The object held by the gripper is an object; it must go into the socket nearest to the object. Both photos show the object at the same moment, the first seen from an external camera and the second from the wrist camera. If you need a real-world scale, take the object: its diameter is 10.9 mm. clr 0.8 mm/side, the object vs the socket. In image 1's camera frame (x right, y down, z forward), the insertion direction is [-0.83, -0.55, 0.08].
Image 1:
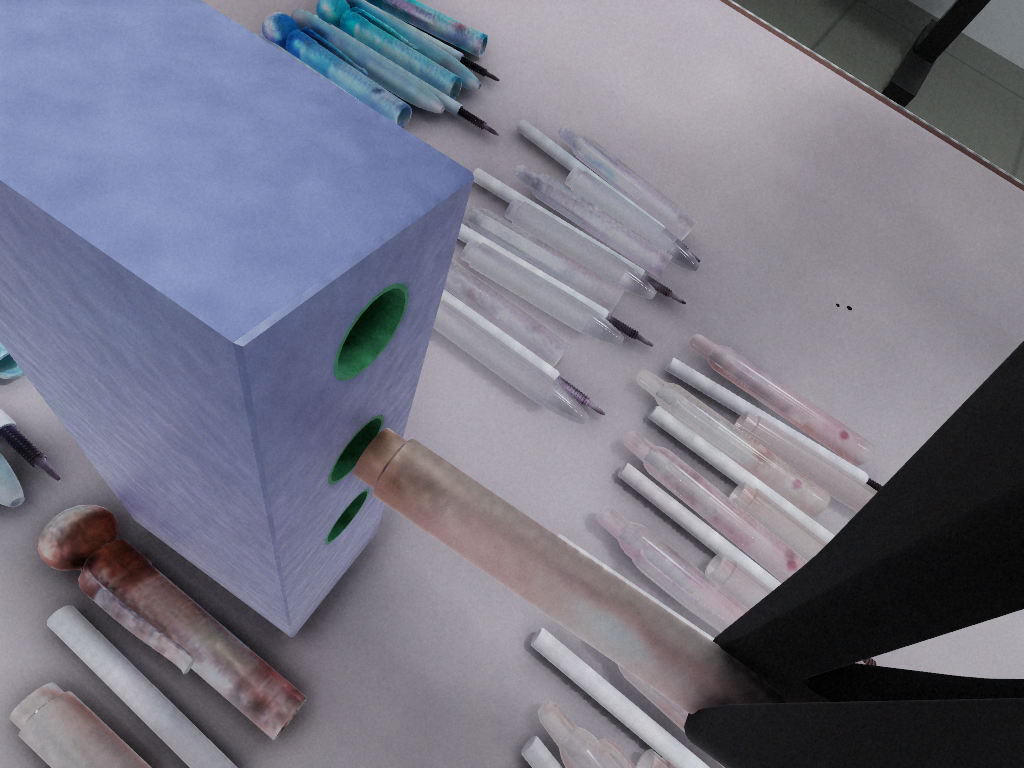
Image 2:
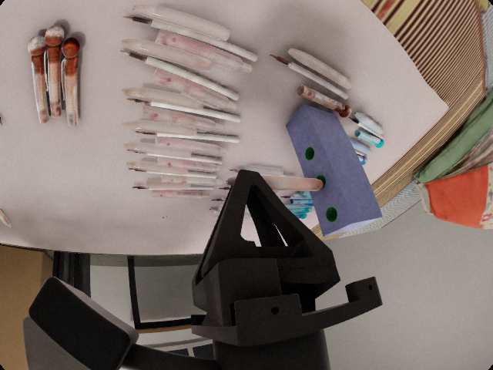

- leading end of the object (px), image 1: (371, 451)
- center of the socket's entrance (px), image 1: (357, 449)
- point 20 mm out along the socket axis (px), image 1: (455, 518)
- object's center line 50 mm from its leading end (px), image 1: (632, 629)
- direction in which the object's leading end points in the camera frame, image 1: [-0.83, -0.55, 0.06]
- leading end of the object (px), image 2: (319, 184)
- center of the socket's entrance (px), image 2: (320, 182)
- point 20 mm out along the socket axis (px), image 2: (304, 181)
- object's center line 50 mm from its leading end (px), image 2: (272, 183)
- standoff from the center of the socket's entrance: 0.27 cm
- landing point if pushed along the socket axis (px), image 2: (321, 185)
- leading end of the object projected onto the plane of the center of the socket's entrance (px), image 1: (357, 442)

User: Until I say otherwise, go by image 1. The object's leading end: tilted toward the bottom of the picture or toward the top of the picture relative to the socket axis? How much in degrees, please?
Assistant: down, 1 deg

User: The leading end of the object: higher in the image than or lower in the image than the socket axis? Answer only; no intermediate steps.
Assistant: higher

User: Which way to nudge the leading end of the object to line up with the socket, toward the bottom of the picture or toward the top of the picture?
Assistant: down

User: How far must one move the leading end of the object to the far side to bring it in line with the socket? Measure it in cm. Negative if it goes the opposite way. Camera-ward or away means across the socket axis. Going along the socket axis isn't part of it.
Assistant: +0.27

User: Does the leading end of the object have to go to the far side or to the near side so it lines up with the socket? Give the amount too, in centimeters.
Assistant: far side, 0.27 cm

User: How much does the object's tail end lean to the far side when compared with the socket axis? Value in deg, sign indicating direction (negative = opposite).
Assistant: +1

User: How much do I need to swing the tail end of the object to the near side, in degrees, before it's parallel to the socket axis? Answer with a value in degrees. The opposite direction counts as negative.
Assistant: +1
